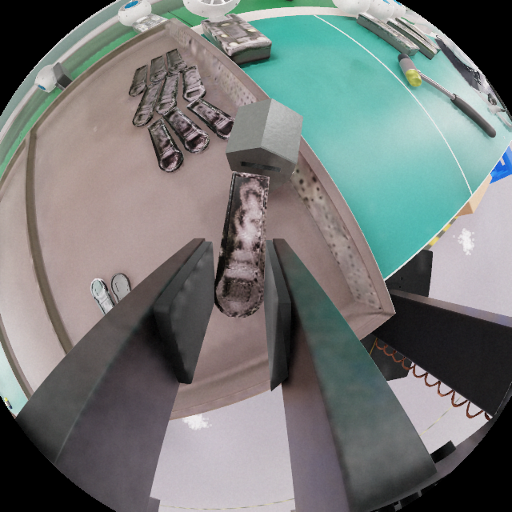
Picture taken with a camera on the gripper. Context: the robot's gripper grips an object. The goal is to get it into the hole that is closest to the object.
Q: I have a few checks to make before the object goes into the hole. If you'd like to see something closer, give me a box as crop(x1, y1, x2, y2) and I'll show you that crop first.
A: crop(110, 70, 340, 300)
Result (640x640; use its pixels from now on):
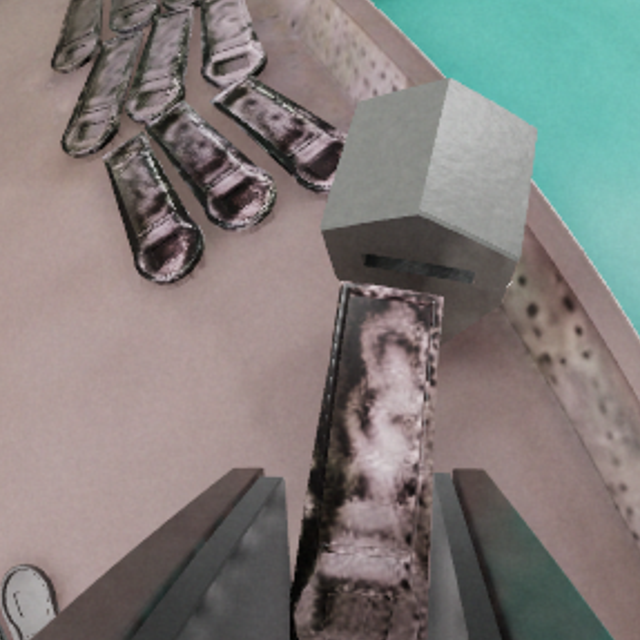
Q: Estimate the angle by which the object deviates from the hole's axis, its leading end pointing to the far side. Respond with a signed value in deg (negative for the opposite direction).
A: 0
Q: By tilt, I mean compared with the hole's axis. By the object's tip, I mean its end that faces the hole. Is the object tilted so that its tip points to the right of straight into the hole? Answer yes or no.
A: no
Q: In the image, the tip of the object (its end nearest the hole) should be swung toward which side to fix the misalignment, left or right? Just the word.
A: right
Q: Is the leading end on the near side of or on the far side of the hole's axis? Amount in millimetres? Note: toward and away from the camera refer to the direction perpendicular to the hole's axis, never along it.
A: 0.6 mm to the near side
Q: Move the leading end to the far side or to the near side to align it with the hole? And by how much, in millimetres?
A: 0.6 mm to the far side
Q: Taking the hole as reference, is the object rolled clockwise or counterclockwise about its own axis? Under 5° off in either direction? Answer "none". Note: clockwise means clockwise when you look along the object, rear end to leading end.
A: Clockwise
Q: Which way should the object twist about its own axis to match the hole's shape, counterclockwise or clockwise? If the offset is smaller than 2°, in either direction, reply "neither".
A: Counterclockwise
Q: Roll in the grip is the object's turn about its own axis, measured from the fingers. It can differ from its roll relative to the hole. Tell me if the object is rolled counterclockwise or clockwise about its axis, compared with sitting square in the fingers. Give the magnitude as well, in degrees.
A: 10° clockwise
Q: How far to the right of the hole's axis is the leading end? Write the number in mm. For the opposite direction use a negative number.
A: -3.0
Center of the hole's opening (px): [418, 268]
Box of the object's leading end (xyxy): [339, 279, 444, 302]
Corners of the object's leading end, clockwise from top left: [341, 279], [444, 295], [439, 302], [339, 287]
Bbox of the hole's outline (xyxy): [361, 253, 475, 284]
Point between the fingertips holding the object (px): [357, 558]
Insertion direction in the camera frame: [0.19, -0.98, 0.00]
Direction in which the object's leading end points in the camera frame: [0.10, -1.00, -0.01]
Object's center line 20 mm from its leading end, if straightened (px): [363, 426]
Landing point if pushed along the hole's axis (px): [397, 262]
